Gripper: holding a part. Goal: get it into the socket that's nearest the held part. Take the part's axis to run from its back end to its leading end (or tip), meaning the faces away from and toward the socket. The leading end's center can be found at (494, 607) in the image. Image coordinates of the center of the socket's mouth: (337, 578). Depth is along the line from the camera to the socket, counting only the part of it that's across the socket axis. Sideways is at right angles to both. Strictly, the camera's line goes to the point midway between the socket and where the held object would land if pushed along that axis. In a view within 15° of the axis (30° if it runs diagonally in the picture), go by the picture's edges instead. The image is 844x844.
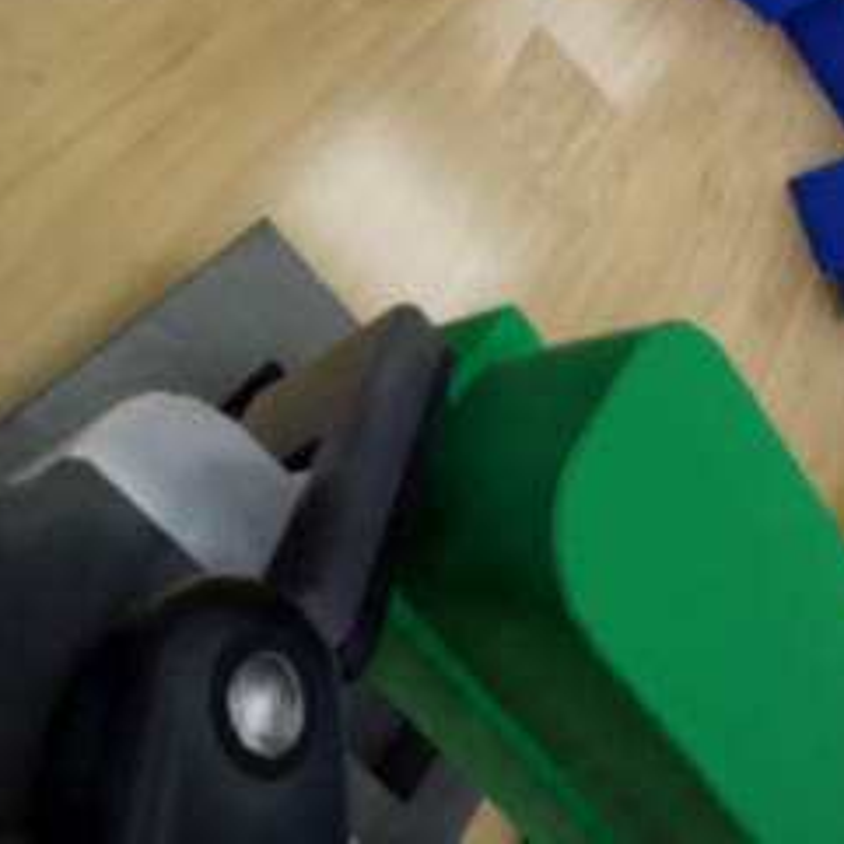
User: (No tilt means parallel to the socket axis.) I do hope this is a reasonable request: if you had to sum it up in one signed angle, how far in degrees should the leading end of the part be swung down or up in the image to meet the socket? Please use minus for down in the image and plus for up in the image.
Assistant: +2°
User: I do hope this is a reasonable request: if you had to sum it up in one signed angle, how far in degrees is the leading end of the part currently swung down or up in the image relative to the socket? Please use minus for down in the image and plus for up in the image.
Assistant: -2°
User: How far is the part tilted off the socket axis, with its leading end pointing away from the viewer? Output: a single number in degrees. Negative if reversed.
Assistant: -6
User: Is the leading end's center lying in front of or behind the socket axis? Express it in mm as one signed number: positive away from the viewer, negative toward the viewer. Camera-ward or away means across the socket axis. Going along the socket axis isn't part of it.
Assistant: 5.4
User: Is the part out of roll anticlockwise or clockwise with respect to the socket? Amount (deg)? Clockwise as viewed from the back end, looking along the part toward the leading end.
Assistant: 0°
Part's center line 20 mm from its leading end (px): (620, 627)
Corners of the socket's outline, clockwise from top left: (97, 519), (272, 357), (519, 622), (406, 807)
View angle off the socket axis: 23°
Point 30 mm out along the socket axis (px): (430, 598)
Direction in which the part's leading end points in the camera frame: [-0.65, 0.22, 0.73]
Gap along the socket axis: 36.4 mm
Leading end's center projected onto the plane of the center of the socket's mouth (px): (369, 580)
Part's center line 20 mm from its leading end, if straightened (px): (605, 630)
